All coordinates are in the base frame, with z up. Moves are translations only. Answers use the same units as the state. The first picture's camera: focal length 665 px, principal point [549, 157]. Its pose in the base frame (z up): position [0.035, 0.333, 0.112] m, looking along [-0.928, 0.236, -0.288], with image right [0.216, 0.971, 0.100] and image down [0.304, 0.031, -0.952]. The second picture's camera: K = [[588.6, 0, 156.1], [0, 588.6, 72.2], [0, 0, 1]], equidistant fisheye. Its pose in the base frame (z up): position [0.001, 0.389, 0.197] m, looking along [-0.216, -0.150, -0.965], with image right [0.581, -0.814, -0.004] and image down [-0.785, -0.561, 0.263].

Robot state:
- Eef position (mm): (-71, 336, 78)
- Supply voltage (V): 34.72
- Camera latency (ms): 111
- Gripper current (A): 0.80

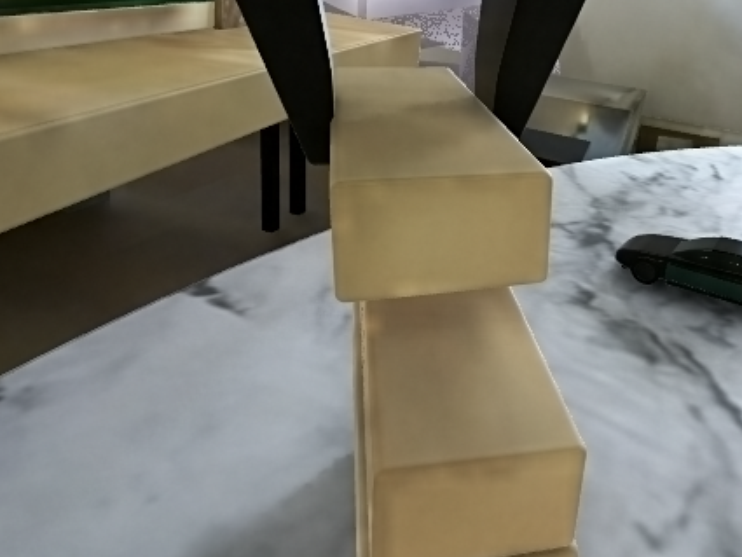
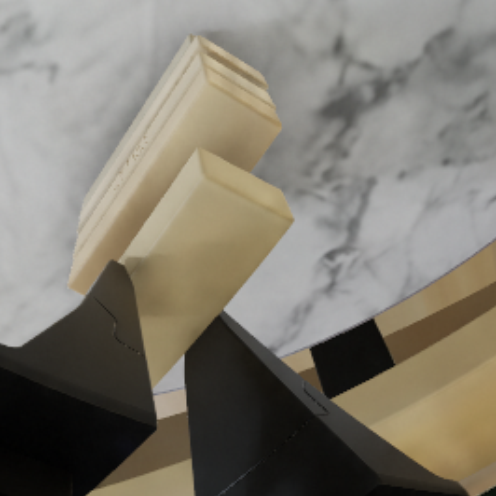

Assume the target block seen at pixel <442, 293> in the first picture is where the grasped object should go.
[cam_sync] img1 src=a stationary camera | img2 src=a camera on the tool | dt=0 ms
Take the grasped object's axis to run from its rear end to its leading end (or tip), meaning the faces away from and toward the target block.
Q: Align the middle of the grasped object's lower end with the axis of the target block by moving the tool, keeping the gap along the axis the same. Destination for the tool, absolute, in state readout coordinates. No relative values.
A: (-59, 341, 78)
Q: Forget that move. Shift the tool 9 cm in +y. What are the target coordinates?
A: (-71, 426, 78)
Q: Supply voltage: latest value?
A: 34.72 V
